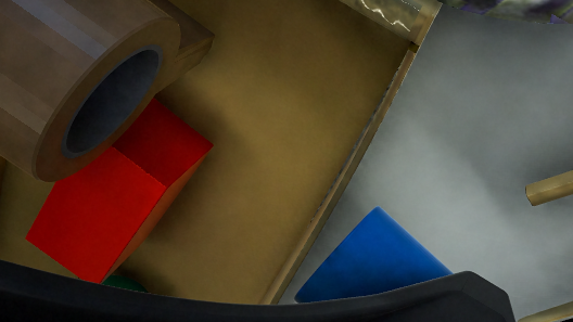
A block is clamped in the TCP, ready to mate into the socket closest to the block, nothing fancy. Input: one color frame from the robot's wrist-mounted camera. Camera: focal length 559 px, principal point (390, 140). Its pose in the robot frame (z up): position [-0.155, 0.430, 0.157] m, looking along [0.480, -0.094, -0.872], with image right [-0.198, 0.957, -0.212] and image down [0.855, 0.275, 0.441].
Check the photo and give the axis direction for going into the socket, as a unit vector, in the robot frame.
[-0.39, -0.92, 0.00]

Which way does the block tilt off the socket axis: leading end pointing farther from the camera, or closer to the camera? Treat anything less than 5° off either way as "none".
Farther

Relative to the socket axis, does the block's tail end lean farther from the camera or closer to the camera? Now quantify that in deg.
10° closer

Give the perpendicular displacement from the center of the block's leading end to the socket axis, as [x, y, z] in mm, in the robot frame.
[4.5, -1.9, -4.0]

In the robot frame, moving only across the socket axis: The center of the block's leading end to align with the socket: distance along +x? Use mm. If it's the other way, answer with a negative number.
4

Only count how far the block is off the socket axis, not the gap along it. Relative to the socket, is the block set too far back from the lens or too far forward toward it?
Too far forward toward the lens, 6 mm.

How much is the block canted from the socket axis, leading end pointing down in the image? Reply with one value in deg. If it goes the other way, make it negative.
-8

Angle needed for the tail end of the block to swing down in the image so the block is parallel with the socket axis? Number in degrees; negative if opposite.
-8
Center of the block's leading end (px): (336, 250)
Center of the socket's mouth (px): (115, 101)
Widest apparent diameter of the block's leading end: 126 px
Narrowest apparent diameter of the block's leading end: 4 px
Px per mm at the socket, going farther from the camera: 1.4
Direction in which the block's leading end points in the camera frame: [-0.74, -0.66, 0.09]
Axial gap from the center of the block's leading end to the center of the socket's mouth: 63 mm
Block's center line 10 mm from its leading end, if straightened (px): (370, 274)
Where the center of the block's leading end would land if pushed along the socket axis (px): (111, 92)
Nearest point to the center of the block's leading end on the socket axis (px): (331, 252)
